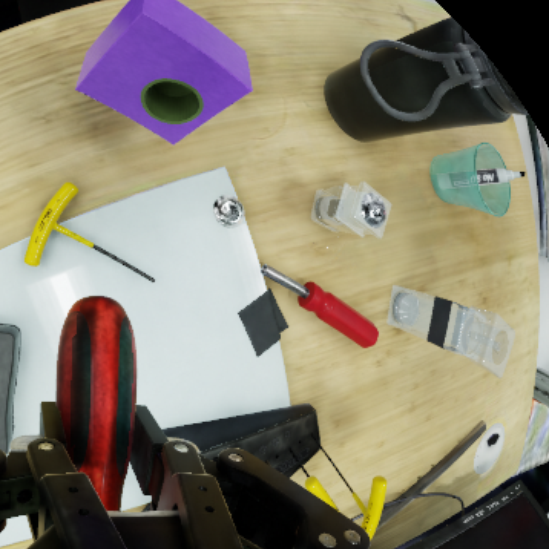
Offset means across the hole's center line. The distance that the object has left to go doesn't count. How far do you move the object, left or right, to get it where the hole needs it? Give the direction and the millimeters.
24 mm right
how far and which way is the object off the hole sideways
24 mm left
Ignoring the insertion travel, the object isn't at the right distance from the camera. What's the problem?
It's too close to the camera.
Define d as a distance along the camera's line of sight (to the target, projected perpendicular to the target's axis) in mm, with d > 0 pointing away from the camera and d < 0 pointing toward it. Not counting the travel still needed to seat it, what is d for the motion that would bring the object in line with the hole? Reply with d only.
18
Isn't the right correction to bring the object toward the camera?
No
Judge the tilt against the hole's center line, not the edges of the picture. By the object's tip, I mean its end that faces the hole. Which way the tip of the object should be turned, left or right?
It should be turned to the right.
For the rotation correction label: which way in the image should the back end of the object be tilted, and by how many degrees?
Left, 10°
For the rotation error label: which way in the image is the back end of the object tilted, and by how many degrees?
Right, 10°
